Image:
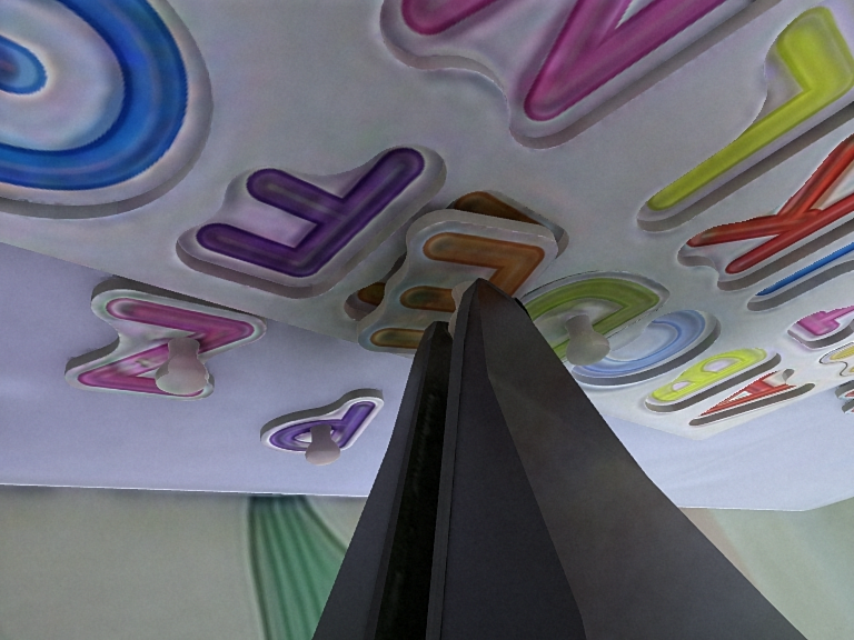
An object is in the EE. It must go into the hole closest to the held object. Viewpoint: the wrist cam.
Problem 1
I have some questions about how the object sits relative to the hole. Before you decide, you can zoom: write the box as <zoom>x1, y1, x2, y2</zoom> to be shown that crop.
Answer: <zoom>240, 20, 620, 400</zoom>
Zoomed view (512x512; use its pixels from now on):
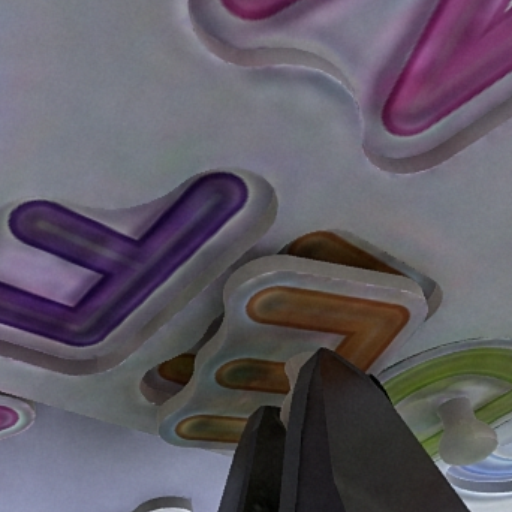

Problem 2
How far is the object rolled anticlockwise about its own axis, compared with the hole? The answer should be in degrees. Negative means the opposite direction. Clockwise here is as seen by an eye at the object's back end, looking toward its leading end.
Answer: 18

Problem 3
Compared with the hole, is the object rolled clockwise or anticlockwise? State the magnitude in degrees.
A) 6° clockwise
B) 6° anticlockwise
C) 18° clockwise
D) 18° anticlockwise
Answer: D

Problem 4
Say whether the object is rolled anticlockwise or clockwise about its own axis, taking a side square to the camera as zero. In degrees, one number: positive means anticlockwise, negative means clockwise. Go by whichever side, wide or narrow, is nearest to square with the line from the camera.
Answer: -32

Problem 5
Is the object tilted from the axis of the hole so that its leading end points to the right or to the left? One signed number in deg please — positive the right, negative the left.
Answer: 0

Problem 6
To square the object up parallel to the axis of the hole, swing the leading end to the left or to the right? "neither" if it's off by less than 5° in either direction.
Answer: neither

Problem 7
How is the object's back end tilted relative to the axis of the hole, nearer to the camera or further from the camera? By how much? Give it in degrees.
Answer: 0°

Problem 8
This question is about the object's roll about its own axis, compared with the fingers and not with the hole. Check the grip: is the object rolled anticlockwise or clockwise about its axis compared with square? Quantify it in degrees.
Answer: Anticlockwise, 15°

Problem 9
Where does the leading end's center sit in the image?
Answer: (280, 362)

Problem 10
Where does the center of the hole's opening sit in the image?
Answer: (287, 346)

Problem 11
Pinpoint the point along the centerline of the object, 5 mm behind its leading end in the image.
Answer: (286, 388)

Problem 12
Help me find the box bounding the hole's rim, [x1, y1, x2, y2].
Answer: [143, 233, 441, 430]

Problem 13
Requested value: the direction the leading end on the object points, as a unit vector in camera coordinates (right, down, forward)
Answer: [-0.17, -0.83, 0.53]

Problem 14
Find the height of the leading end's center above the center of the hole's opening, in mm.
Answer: 2 mm

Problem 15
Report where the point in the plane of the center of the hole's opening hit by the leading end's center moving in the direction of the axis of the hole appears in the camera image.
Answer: (277, 350)
